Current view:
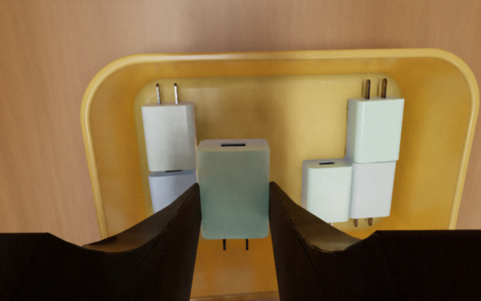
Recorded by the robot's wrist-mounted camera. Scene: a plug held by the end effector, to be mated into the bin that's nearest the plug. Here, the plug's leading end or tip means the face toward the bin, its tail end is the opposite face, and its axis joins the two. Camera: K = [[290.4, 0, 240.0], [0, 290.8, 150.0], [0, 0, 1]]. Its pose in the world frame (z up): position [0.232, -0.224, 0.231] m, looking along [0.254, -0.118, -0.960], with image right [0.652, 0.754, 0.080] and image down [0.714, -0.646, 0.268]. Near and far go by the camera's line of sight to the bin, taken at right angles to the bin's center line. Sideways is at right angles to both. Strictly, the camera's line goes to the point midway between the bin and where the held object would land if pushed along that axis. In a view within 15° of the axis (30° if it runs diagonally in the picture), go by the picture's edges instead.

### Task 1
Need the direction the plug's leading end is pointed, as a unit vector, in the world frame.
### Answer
[0.04, 0.07, -1.00]
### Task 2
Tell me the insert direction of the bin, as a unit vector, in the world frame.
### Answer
[0.00, 0.00, -1.00]
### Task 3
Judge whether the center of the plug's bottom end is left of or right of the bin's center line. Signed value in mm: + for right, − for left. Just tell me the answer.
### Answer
-27.4
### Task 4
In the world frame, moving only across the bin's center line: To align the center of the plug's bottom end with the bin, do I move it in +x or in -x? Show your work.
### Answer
Move right ≈ 27.4 mm, along [0.33, 0.94, 0.00]
Move away from the camera ≈ 23.4 mm, along [0.94, -0.33, 0.00]
x: 27.4 × 0.33 + 23.4 × 0.94 = 31.0 mm
Final answer: +x
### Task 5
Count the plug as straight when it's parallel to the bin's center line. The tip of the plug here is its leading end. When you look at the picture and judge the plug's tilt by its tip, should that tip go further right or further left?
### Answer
The tip should go further left.
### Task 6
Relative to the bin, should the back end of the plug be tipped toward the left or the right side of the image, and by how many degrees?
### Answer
Toward the right side, 5 degrees
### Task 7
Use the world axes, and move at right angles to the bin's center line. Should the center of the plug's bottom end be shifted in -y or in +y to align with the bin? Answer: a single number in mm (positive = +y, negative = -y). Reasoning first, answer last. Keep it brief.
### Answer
Move right ≈ 27.4 mm, along [0.33, 0.94, 0.00]
Move away from the camera ≈ 23.4 mm, along [0.94, -0.33, 0.00]
y: 27.4 × 0.94 + 23.4 × -0.33 = 18.0 mm
Final answer: 18.0
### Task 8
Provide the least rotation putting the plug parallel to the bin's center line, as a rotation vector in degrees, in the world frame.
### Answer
[-4, 2, 0]
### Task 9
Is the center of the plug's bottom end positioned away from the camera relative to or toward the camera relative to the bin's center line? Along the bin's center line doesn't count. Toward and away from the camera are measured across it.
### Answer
Toward
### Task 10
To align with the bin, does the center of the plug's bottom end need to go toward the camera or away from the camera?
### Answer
Away
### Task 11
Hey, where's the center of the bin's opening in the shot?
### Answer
(288, 189)
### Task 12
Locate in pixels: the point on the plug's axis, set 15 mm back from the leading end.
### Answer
(234, 190)
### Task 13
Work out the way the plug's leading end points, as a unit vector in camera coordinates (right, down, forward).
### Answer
[0.00, -0.28, 0.96]
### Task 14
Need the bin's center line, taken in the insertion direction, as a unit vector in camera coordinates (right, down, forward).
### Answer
[-0.08, -0.27, 0.96]
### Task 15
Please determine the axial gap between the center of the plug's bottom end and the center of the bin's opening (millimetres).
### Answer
10.9 mm
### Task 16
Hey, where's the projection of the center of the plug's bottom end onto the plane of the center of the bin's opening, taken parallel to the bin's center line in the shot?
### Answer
(233, 172)
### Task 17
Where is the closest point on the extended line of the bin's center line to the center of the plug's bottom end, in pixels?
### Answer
(292, 196)
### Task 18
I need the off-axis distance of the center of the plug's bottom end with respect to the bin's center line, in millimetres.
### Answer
36.1 mm
